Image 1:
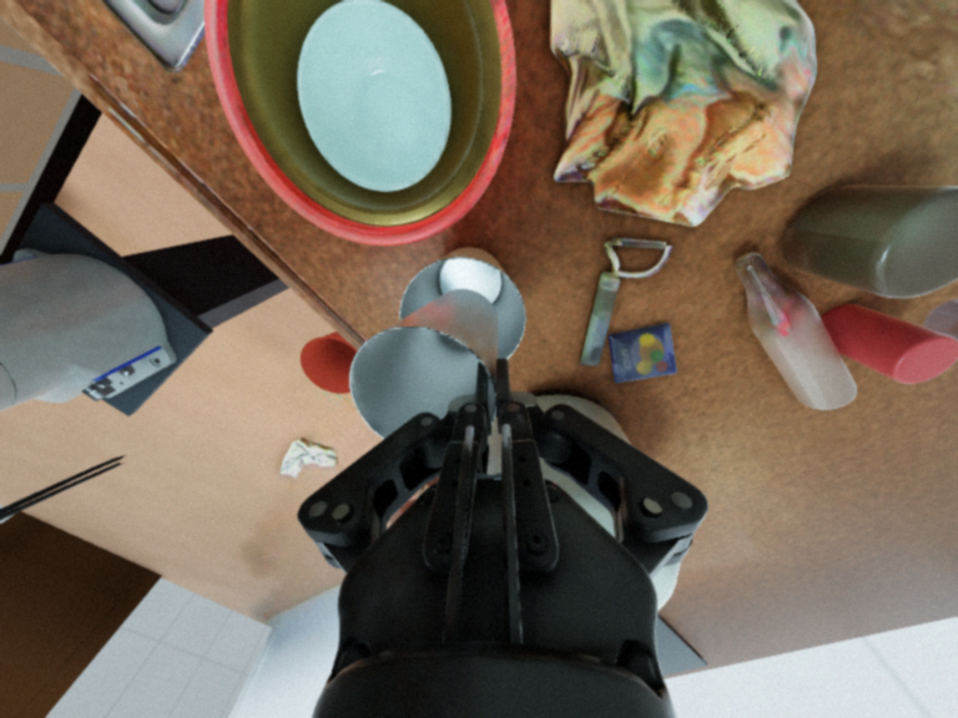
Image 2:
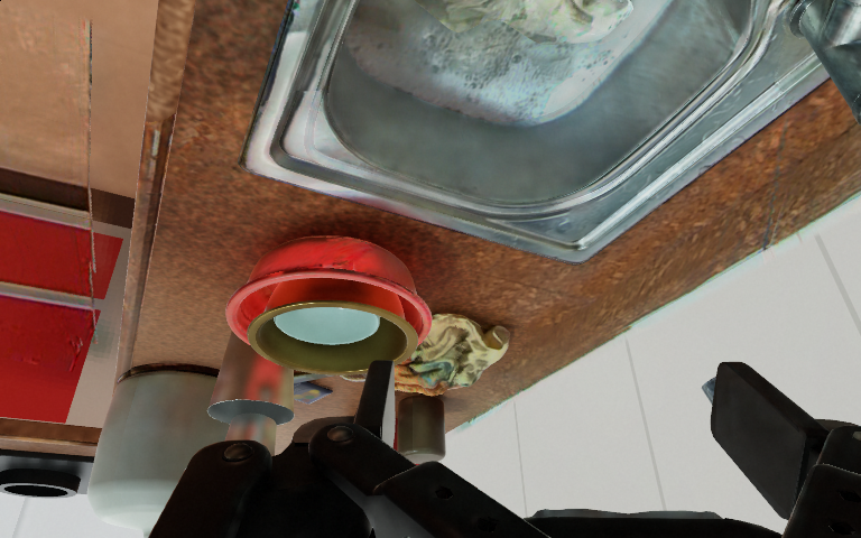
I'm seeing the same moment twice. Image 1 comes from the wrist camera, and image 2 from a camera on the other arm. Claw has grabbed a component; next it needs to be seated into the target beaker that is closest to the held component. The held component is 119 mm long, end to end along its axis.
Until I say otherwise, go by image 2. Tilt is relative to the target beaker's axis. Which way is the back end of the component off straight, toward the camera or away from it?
Toward the camera, by 7.2°.

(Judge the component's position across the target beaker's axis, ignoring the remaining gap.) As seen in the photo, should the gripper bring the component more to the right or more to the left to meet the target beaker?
It should bring it more to the left.

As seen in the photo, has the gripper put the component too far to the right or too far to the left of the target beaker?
It has put it too far to the right.

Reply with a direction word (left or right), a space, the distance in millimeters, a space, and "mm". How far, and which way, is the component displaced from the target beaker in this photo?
right 5.3 mm

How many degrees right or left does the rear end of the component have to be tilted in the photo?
2.9° right.
